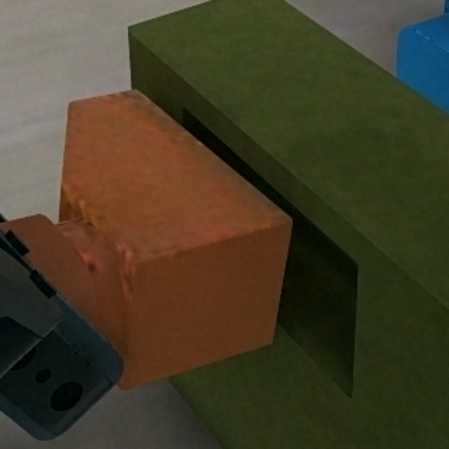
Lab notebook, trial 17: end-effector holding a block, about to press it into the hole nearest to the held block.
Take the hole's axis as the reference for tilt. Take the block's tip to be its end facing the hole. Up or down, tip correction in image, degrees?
Up 5°

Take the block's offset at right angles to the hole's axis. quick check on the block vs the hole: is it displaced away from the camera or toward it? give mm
away from the camera, 12 mm

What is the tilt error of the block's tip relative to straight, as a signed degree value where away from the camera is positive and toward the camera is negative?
+8°

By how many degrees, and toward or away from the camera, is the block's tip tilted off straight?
8 degrees, away from the camera.

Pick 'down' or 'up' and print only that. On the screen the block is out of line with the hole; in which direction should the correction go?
down

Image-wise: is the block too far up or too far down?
Too far up

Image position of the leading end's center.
(202, 208)

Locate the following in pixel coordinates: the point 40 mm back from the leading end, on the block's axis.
(42, 248)

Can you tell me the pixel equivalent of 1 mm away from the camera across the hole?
2.0

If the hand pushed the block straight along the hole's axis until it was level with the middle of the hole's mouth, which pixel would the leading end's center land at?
(220, 201)

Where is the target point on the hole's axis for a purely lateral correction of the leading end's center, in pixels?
(242, 251)
